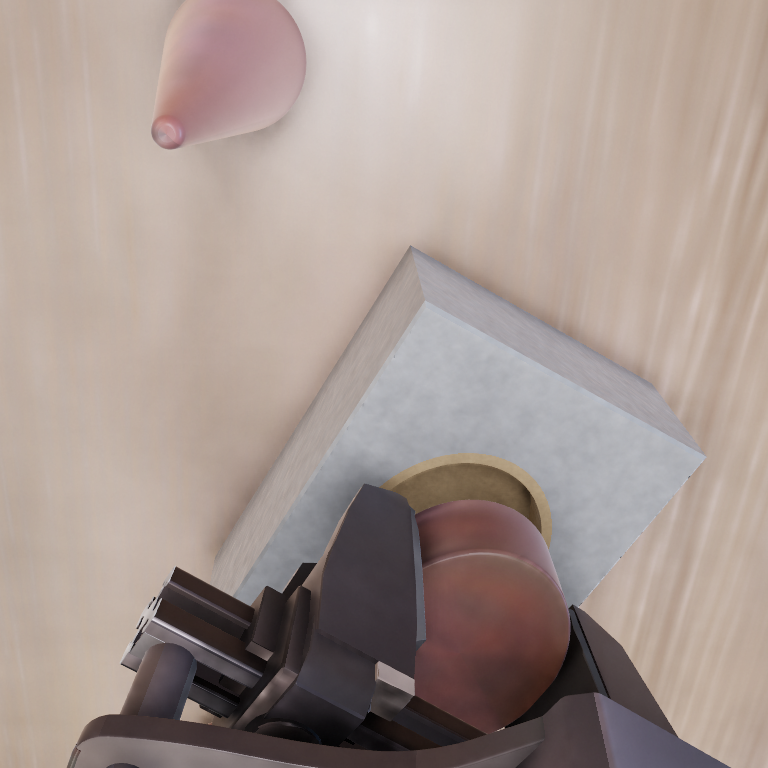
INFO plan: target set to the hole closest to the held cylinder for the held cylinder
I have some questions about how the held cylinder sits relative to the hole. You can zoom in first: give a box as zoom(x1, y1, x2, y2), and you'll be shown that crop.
zoom(290, 438, 620, 768)
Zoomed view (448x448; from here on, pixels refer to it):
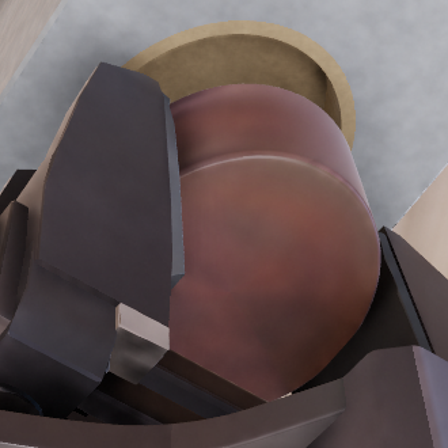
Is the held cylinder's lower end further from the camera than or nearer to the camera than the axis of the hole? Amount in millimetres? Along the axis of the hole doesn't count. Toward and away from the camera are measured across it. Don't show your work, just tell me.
0 mm
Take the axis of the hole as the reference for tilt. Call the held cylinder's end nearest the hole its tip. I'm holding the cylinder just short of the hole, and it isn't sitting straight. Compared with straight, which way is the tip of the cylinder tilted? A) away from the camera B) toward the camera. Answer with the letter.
A
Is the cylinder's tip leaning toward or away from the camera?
It's leaning away from the camera.
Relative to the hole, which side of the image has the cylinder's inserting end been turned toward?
Right
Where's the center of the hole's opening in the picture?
(209, 155)
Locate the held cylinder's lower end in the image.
(219, 210)
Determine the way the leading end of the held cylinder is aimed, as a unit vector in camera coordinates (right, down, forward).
[-0.01, -0.36, 0.93]
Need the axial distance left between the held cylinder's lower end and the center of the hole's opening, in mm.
12 mm
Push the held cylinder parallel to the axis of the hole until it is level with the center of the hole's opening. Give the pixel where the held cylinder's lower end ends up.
(209, 157)
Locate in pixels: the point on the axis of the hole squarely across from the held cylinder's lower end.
(219, 207)
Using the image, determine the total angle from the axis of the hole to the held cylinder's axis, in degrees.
6°
